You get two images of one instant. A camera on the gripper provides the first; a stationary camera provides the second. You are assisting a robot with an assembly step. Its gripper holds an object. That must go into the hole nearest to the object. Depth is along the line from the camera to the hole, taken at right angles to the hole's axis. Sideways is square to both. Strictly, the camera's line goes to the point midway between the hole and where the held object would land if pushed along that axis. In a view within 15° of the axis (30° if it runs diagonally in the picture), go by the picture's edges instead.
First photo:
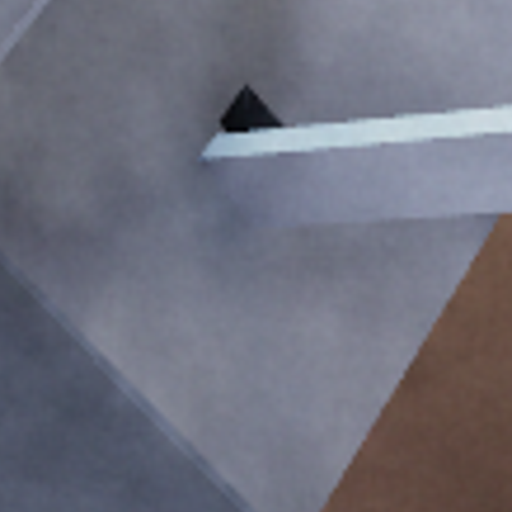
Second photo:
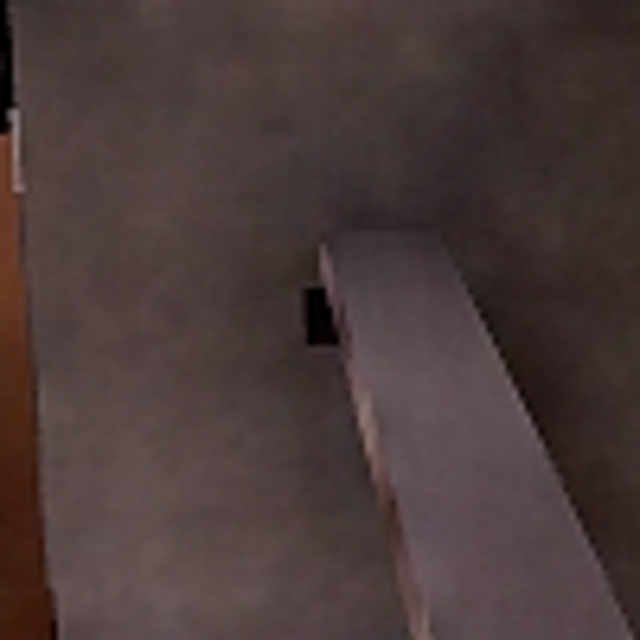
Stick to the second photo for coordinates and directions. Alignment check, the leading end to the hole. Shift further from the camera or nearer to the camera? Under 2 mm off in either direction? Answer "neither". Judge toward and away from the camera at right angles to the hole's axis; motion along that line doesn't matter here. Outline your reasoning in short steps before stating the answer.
The second photo: leading end at x=379, y=251, hole at x=373, y=313
The first photo: leading end at x=236, y=182, hole at x=267, y=141
Let g be the gap along the axis, d the offset away from the second photo's camera, and s the offset to the right in the second photo
s ≈ 1.3 mm
In the second photo it looks -3.0 mm out along the axis: 0.38 g + 0.93 d - 0.02 s = -3.0
In the first photo it looks -2.0 mm out along the axis: 0.63 g + 0.38 d - 0.68 s = -2.0
Solving: g = 0.2 mm, d = -3.3 mm
So: Further

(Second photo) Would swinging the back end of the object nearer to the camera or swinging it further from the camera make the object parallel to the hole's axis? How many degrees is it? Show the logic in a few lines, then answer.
Leading end at x=379, y=251
30 mm back along its center line: x=480, y=525
If it were straight, that would be at x=477, y=538
The difference has a component of 12.0 px nearer to the camera
At about 25.16 px/mm, that's 12.0 / 25.16 = 0.5 mm
Its back end leans asin(0.5 / 30) = 1° that way, so its leading end points further from the camera
So: Further, 1°
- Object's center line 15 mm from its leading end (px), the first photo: x=398, y=168
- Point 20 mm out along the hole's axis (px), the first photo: x=490, y=117
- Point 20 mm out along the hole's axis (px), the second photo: x=426, y=492
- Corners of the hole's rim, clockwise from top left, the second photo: x=304, y=287, x=442, y=282, x=441, y=339, x=305, y=344
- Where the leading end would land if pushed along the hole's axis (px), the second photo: x=379, y=250
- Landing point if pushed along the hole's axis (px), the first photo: x=234, y=182
